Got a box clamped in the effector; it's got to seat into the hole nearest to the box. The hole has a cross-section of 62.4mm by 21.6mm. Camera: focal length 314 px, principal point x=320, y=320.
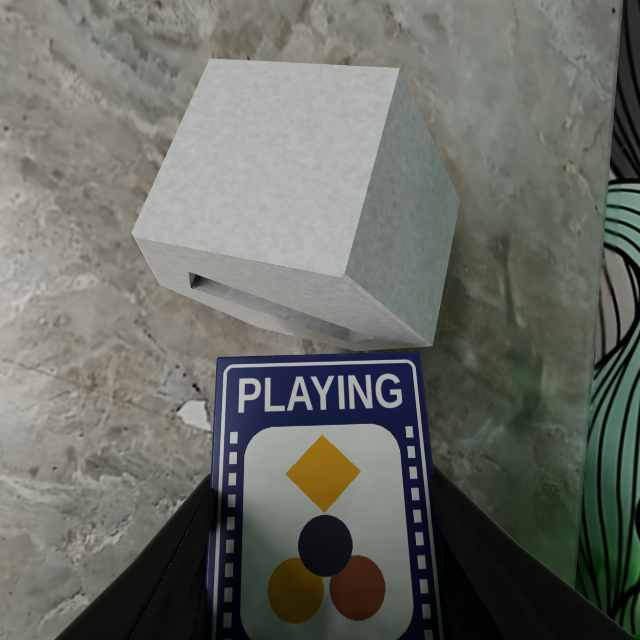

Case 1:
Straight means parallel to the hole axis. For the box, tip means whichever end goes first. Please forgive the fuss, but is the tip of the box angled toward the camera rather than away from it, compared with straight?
No
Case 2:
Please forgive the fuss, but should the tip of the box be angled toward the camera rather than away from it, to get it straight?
Yes
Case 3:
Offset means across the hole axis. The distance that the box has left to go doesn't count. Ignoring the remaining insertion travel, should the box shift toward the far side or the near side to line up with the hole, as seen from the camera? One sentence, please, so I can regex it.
It should shift toward the far side.
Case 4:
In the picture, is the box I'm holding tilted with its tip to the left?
Yes
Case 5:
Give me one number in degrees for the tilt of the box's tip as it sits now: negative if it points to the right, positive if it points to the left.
+16.7°
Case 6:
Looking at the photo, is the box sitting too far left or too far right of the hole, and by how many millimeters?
Too far right, 16 mm
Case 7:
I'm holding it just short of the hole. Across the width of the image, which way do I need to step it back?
To the left.
